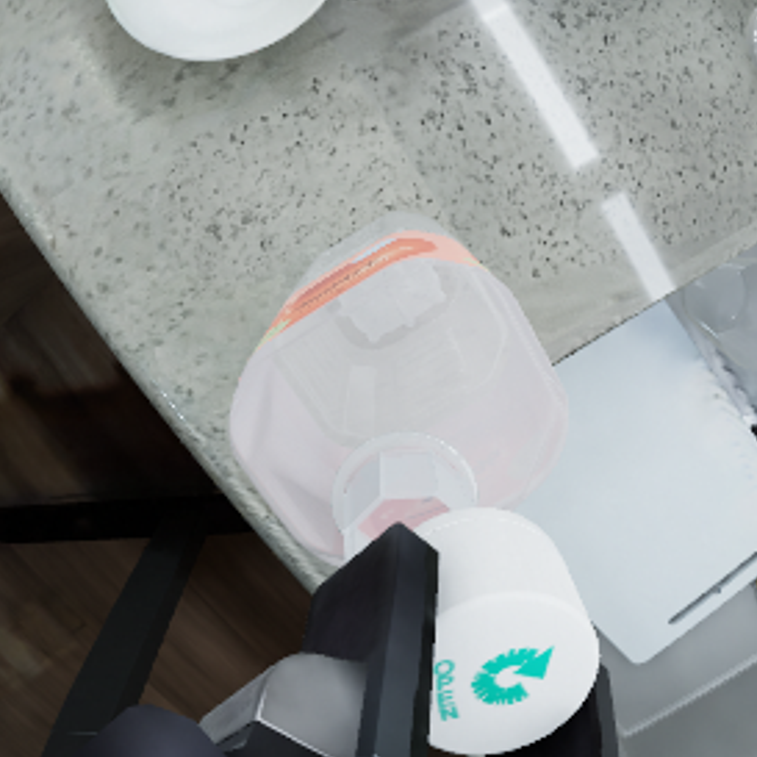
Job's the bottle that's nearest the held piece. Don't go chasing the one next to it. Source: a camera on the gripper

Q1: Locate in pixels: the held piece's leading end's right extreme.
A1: [563, 574]
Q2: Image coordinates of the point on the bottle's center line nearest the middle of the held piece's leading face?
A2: [419, 612]
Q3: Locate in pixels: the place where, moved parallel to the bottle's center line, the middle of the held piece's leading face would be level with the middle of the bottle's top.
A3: [455, 536]
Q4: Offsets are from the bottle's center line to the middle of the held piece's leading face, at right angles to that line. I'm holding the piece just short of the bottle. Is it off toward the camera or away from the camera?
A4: It's off toward the camera.
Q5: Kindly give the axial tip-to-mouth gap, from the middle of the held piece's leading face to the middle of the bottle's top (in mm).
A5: 20
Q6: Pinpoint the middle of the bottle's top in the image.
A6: [412, 551]
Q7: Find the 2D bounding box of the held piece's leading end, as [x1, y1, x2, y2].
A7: [370, 506, 562, 671]
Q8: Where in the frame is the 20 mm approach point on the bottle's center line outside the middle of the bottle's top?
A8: [419, 613]
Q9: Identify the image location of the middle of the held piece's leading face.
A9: [468, 595]
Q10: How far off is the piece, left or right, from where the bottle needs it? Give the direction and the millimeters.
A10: 9 mm right
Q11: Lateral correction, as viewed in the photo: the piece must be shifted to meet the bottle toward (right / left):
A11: Left
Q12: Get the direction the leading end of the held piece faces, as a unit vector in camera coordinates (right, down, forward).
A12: [-0.19, -0.40, 0.90]
